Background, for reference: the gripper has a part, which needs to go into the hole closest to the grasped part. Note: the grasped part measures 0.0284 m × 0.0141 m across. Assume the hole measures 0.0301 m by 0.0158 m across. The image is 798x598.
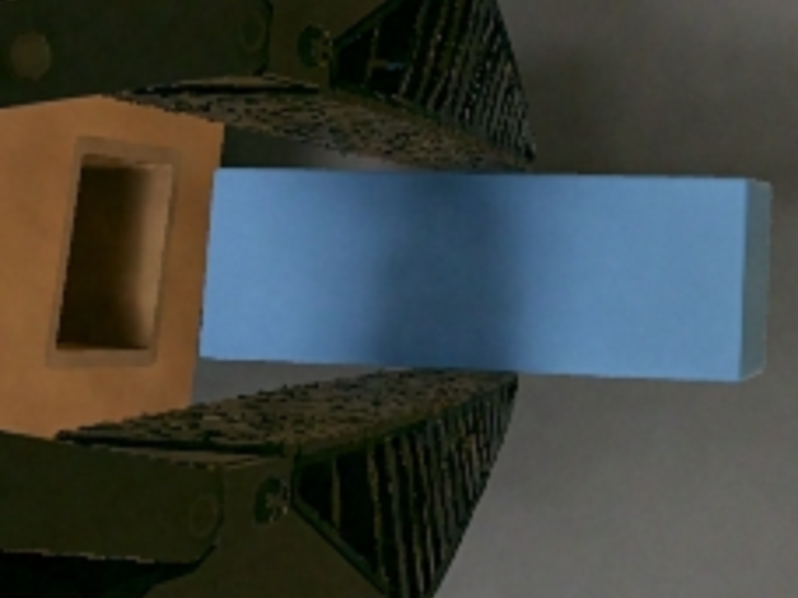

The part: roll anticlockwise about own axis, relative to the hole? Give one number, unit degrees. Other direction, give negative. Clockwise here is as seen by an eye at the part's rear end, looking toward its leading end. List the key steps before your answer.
Across its leading end, its midline runs from (228, 354) to (243, 170)
Matched to the hole, that would run from (224, 354) to (246, 170)
So it's rolled about 3° anticlockwise
Answer: 3
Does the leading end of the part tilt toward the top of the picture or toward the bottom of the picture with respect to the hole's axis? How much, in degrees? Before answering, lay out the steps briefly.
Leading end at (235, 261)
50 mm back along its center line: (539, 271)
If it were straight, that would be at (498, 269)
The difference has a component of 1.0 px toward the bottom of the picture
At about 6.97 px/mm, that's 1.0 / 6.97 = 0.1 mm
Its rear end leans asin(0.1 / 50) = 0° that way
Answer: 0°
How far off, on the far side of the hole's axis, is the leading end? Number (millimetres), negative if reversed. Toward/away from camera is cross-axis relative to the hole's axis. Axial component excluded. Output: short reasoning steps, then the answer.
Leading end at (235, 261), hole at (117, 253)
Gap along the axis ≈ 19.6 mm
Pushed straight in, it lands at (145, 258)
Its miss has a component of 28.8 px further from the camera
Scale that way ≈ 5.8 px/mm
Offset = 28.8 / 5.8 = 5.0 mm
Answer: 5.0
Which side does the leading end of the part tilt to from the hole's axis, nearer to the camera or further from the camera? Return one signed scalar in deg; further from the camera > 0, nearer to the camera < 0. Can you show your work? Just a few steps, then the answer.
Leading end at (235, 261)
50 mm back along its center line: (539, 271)
If it were straight, that would be at (498, 269)
The difference has a component of 47.3 px further from the camera
At about 4.42 px/mm, that's 47.3 / 4.42 = 10.7 mm
Its rear end leans asin(10.7 / 50) = 12° that way, so its leading end points nearer to the camera
Answer: -12
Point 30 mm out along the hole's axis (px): (259, 257)
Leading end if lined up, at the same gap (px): (208, 256)
